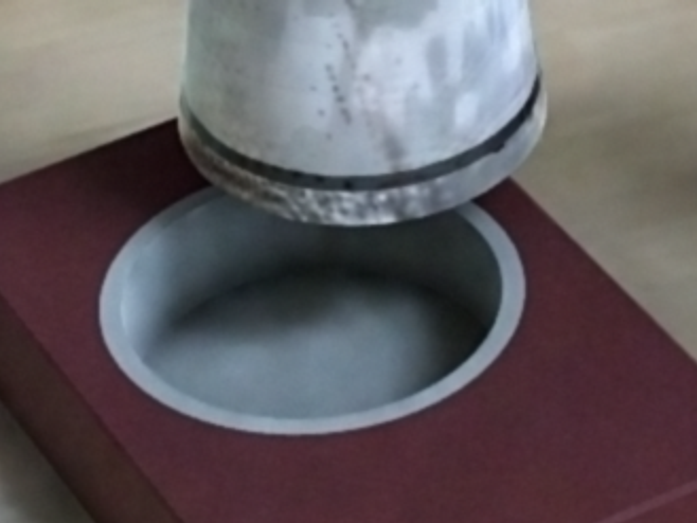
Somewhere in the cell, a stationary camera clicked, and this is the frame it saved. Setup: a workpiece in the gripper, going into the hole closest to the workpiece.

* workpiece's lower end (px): [362, 111]
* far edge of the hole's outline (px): [304, 177]
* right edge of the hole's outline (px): [502, 279]
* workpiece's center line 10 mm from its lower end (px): [359, 64]
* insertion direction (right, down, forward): [0.07, 0.74, 0.67]
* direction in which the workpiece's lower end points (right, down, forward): [0.06, 0.72, 0.69]
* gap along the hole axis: 13.3 mm
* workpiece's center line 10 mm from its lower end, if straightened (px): [359, 63]
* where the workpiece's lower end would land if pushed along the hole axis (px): [366, 172]

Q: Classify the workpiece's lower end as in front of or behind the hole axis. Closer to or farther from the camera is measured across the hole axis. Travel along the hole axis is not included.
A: behind

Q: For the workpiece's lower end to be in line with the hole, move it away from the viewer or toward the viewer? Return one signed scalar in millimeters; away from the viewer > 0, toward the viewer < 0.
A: -32.1

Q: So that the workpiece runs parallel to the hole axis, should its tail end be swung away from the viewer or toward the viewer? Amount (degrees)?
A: 1 degree away
